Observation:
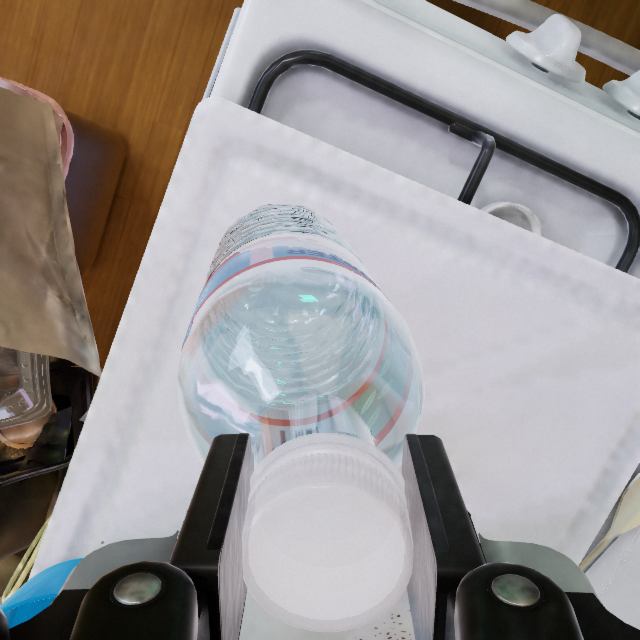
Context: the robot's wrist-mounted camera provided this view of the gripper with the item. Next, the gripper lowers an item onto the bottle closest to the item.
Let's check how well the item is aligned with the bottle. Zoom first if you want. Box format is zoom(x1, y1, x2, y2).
zoom(150, 340, 430, 620)
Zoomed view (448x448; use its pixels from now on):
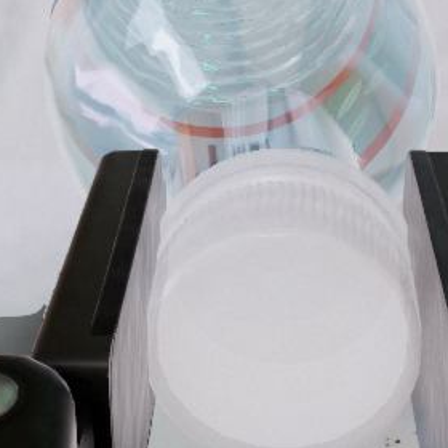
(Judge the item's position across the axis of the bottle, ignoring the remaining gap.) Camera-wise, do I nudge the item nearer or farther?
farther
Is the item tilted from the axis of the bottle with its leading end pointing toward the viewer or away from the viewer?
away
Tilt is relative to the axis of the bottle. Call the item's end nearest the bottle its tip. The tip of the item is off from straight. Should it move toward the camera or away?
toward
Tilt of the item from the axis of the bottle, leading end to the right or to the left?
right
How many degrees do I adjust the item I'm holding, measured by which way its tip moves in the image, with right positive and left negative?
-7°
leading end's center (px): (283, 268)
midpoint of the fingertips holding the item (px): (283, 228)
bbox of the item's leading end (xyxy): [151, 147, 415, 381]
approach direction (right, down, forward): [-0.10, -0.28, 0.96]
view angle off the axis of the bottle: 31°
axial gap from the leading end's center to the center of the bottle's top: 8.6 mm
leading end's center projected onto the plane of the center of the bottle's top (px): (275, 227)
